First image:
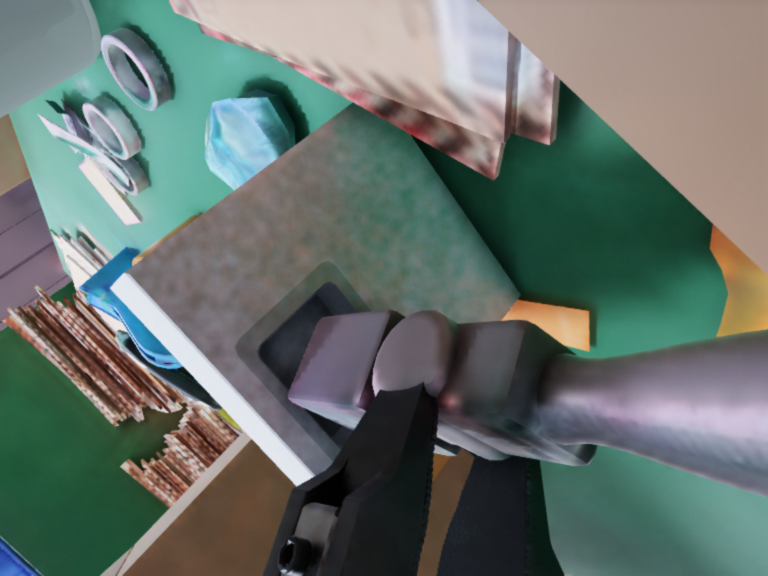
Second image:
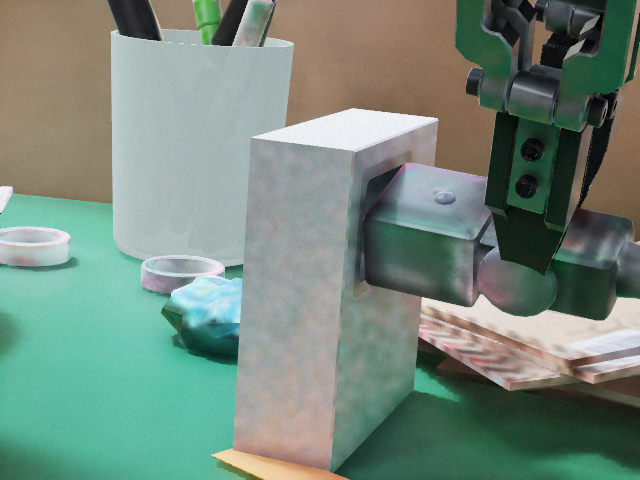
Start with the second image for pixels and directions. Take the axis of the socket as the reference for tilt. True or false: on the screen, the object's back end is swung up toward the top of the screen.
False
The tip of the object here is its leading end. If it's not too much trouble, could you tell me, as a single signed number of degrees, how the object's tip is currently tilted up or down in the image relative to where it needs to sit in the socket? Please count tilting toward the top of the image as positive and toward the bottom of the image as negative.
+4°
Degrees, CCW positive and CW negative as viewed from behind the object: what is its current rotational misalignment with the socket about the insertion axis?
22°
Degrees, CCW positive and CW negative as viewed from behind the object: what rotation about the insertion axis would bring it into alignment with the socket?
-22°
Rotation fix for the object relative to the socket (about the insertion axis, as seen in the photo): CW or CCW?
CW
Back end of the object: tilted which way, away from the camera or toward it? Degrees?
Toward the camera, 3°
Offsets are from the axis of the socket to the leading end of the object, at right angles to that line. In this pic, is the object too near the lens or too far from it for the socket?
Too near
